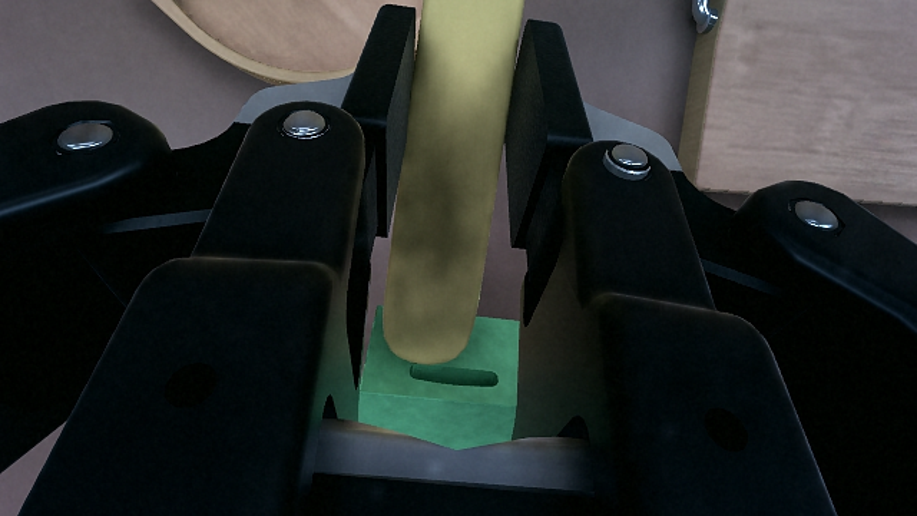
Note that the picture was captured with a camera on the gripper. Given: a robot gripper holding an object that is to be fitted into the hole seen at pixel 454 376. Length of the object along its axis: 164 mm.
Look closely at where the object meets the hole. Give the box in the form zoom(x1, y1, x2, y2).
zoom(200, 80, 570, 450)
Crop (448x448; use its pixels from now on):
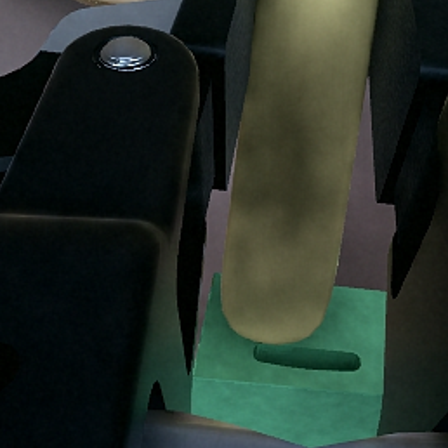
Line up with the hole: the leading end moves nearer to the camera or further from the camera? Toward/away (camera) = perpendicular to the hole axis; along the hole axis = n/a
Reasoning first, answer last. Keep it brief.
Leading end at [269, 340], hole at [307, 358]
Gap along the axis ≈ 0.9 mm
Pushed straight in, it lands at [268, 343]
Its miss has a component of 7.3 px further from the camera
Scale that way ≈ 3.59 px/mm
Offset = 7.3 / 3.59 = 2.0 mm
Answer: Nearer
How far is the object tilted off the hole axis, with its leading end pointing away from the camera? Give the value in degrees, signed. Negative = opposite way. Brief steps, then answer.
If it were straight, the object would be seen about 36° from end-on
It's seen about 42° from end-on
Its tail end leans 42 - 36 = 6° further from the camera, so its leading end points nearer to the camera
Answer: -6
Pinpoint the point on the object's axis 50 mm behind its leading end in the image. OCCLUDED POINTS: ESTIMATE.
[296, 155]
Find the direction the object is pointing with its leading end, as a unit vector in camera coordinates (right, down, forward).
[-0.15, 0.81, 0.57]
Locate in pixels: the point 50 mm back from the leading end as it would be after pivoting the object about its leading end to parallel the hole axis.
[296, 171]
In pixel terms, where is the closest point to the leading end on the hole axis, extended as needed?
[307, 356]
